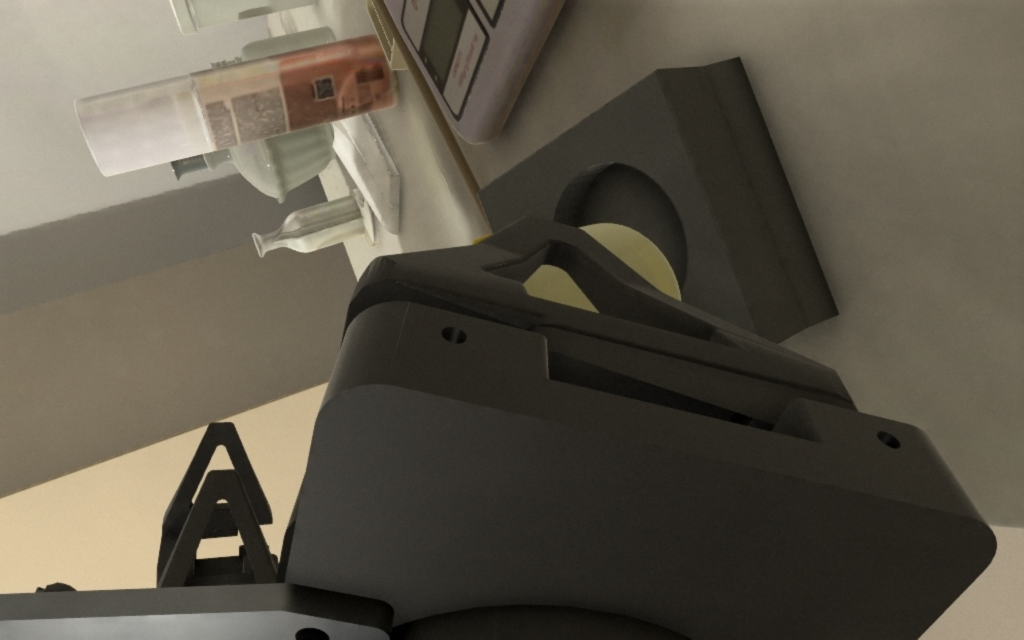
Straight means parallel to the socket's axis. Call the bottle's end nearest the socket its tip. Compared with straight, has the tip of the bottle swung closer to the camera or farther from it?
farther

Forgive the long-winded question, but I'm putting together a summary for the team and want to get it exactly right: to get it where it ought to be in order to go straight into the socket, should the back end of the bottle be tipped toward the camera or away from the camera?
Away

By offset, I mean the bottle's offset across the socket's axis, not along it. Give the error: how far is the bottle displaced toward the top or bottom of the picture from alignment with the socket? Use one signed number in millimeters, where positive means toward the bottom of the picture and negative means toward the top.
+12.6 mm
